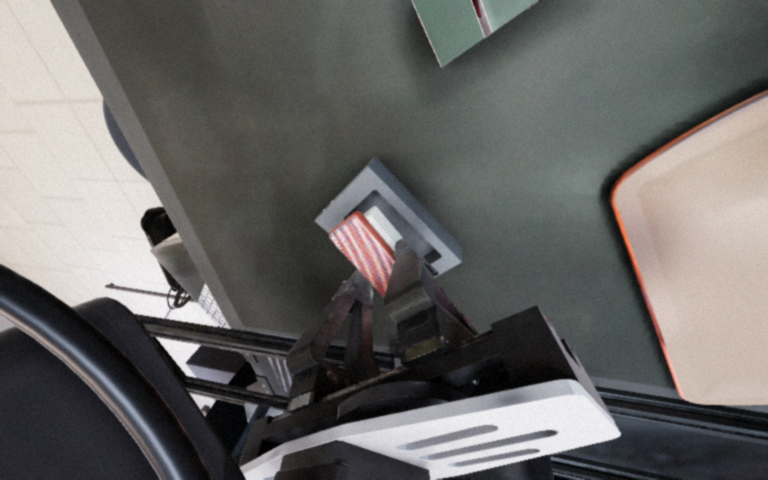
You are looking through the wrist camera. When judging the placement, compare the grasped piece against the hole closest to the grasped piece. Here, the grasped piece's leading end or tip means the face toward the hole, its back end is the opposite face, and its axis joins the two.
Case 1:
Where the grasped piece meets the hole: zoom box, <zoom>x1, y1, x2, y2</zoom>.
<zoom>320, 160, 510, 350</zoom>
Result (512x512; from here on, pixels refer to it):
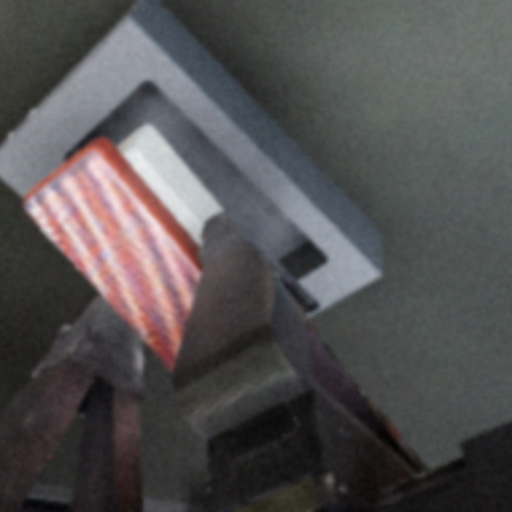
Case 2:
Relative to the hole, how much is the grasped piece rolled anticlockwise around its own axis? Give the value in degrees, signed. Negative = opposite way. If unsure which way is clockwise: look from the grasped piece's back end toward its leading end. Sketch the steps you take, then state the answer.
Across its leading end, its midline runs from (103, 156) to (261, 337)
Matched to the hole, that would run from (96, 161) to (268, 333)
So it's rolled about 4° clockwise
Answer: -4
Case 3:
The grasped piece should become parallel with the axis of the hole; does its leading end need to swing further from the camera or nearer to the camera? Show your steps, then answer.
Leading end at (185, 250)
30 mm back along its center line: (166, 308)
If it were straight, that would be at (161, 321)
The difference has a component of 13.3 px nearer to the camera
At about 3.04 px/mm, that's 13.3 / 3.04 = 4.4 mm
Its back end leans asin(4.4 / 30) = 8° that way, so its leading end points further from the camera
Answer: Nearer
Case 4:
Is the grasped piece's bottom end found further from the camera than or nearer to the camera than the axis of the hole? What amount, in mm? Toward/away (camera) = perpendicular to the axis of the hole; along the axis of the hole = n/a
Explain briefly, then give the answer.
Leading end at (185, 250), hole at (196, 209)
Gap along the axis ≈ 9.0 mm
Pushed straight in, it lands at (191, 232)
Its miss has a component of 23.3 px further from the camera
Scale that way ≈ 2.86 px/mm
Offset = 23.3 / 2.86 = 8.1 mm
Answer: 8.1 mm further
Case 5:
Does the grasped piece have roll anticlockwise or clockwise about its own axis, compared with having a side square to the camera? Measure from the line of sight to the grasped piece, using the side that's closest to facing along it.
Clockwise
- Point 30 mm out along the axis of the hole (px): (174, 274)
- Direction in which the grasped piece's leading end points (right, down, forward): [0.17, -0.42, 0.89]
